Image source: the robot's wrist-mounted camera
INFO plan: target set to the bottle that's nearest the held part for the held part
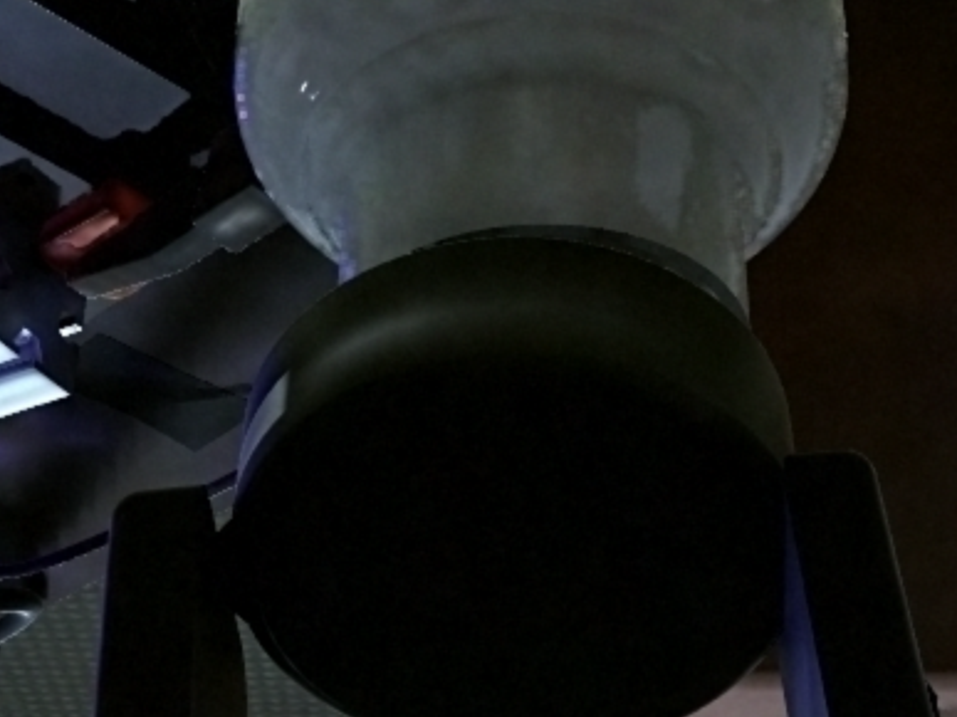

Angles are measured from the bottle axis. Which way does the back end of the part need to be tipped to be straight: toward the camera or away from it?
The back end needs to be tipped away from the camera.

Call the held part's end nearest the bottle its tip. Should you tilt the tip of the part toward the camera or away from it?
toward

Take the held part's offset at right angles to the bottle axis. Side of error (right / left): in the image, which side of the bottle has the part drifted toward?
Left
